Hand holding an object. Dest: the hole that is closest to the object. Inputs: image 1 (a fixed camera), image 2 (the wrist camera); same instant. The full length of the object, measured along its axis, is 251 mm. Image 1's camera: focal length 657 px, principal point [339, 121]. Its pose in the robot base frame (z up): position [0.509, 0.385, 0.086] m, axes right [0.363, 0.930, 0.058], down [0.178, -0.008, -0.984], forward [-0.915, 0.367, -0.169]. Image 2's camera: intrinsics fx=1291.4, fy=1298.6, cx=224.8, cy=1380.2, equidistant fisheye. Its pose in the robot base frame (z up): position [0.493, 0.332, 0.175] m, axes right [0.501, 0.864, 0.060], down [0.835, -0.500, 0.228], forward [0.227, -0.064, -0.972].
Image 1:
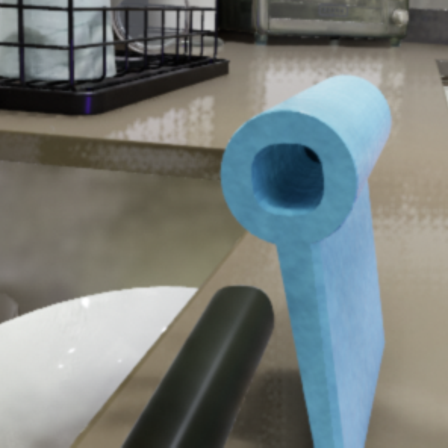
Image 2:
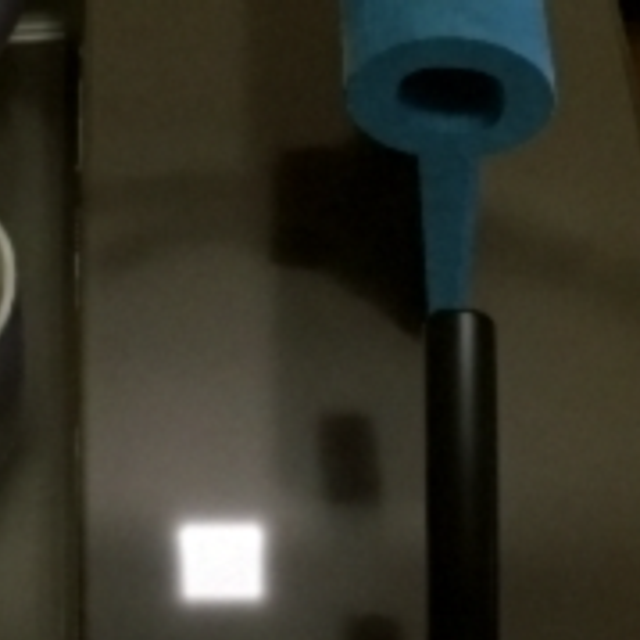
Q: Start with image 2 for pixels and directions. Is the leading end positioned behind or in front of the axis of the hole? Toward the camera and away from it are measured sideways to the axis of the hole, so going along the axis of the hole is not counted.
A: behind
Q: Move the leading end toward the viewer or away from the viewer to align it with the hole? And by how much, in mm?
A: toward, 10 mm
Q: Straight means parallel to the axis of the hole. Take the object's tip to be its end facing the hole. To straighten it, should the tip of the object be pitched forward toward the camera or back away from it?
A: The tip should be pitched back away from the camera.
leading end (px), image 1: [246, 307]
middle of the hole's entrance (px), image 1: [287, 179]
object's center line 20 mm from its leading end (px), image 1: [185, 425]
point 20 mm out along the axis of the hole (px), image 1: [250, 217]
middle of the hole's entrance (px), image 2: [450, 100]
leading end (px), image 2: [458, 317]
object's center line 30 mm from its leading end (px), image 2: [463, 560]
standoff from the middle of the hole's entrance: 26 mm
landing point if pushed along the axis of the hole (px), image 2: [448, 151]
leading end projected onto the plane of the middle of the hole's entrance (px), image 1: [294, 237]
